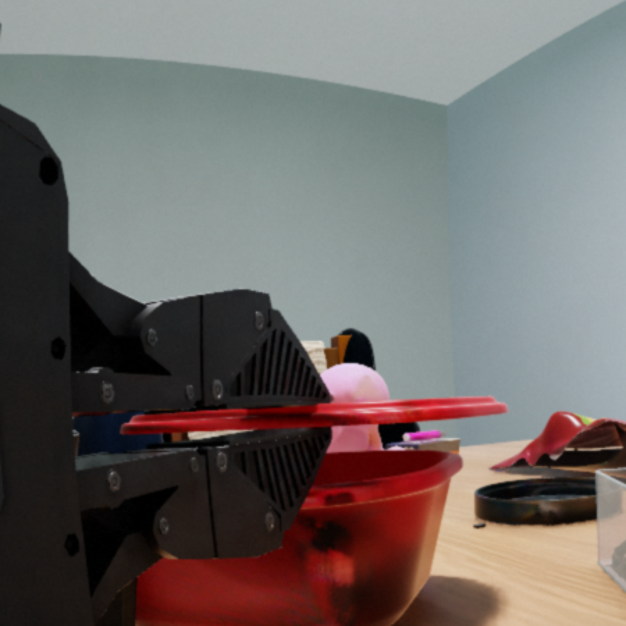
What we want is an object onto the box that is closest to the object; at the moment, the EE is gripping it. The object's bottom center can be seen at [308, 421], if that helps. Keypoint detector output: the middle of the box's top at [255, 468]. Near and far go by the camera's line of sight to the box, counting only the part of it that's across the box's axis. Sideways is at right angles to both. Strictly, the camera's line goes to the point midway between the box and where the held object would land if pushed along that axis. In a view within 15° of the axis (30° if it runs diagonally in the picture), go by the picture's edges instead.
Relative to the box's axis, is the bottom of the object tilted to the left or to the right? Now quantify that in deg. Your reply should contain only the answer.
Left, 0.7 deg
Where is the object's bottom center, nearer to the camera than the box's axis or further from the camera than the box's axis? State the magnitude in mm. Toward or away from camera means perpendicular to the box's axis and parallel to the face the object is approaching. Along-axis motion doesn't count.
Unclear from this view: somewhere between 12.0 mm nearer and 11.0 mm further. A closer look or another angle would help.
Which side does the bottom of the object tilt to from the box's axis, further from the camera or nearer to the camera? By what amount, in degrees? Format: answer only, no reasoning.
Nearer, 0.3 deg
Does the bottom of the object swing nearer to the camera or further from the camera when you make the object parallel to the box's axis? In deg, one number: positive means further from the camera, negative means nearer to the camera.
+0.3
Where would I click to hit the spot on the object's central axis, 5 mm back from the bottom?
[308, 409]
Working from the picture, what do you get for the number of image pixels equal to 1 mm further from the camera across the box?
0.3
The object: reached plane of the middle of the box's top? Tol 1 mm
No
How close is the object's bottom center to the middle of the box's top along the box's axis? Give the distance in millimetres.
16.7 mm
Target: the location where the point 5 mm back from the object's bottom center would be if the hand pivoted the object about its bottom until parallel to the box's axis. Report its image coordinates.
[307, 409]
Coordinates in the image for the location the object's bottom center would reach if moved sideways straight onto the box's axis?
[252, 426]
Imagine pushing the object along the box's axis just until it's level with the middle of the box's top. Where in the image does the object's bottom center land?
[311, 463]
